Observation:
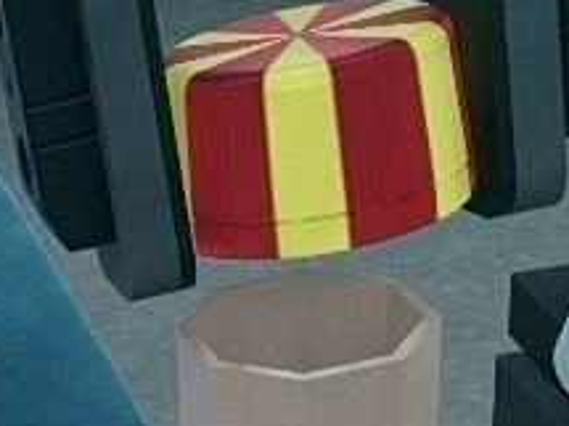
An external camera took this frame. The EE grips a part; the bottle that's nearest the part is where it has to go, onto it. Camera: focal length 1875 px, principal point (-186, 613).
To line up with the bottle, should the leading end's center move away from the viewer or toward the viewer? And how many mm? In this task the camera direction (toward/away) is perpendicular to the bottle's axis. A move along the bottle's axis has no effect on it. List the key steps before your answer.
Leading end at (316, 207), bottle at (306, 321)
Gap along the axis ≈ 7.9 mm
Pushed straight on, it lands at (316, 277)
Its miss has a component of 43.7 px away from the viewer
Scale that way ≈ 4.08 px/mm
Offset = 43.7 / 4.08 = 10.7 mm
So: 10.7 mm toward
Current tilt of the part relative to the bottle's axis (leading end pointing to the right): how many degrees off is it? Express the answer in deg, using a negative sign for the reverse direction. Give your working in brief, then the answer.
Leading end at (316, 207)
10 mm back along its center line: (306, 113)
If it were straight, that would be at (315, 114)
The difference has a component of 9.3 px to the left
At about 10.14 px/mm, that's 9.3 / 10.14 = 0.9 mm
Its top leans asin(0.9 / 10) = 5° that way, so its leading end points to the right
So: +5
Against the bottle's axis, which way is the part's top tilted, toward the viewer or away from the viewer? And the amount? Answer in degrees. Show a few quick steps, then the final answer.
If it were straight, the part would be seen about 68° from end-on
It's seen about 73° from end-on
Its top leans 73 - 68 = 5° away from the viewer, so its leading end points toward the viewer
So: 5° away
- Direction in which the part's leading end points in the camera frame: [0.22, 0.87, 0.44]
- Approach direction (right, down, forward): [0.15, 0.83, 0.54]
